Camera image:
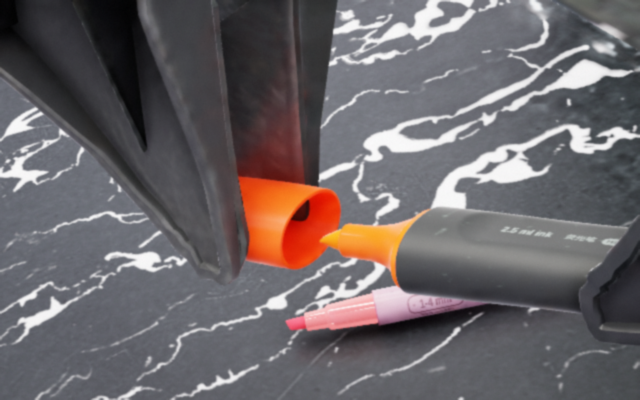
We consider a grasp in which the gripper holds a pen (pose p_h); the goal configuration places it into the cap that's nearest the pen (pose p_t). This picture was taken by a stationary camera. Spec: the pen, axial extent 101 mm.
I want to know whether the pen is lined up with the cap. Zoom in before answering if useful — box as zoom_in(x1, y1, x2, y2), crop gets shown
zoom_in(200, 150, 450, 400)
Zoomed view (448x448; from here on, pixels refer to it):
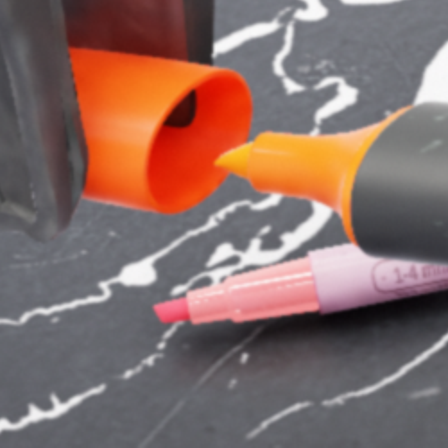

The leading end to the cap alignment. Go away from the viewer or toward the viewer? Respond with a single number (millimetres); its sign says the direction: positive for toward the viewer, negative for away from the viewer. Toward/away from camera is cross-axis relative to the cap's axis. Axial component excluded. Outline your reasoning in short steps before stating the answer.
Leading end at (221, 157), cap at (199, 141)
Gap along the axis ≈ 5.7 mm
Pushed straight in, it lands at (184, 150)
Its miss has a component of 13.1 px toward the viewer
Scale that way ≈ 4.01 px/mm
Offset = 13.1 / 4.01 = 3.3 mm
Answer: -3.3

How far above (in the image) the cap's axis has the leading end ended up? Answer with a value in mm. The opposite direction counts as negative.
-1.6

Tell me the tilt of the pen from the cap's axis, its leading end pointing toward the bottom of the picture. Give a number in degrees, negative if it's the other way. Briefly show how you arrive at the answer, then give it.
Leading end at (221, 157)
20 mm back along its center line: (354, 172)
If it were straight, that would be at (354, 181)
The difference has a component of 8.6 px toward the top of the picture
At about 7.91 px/mm, that's 8.6 / 7.91 = 1.1 mm
Its tail end leans asin(1.1 / 20) = 3° that way, so its leading end points toward the bottom of the picture
Answer: 3
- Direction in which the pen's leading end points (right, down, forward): [-0.84, -0.09, 0.54]
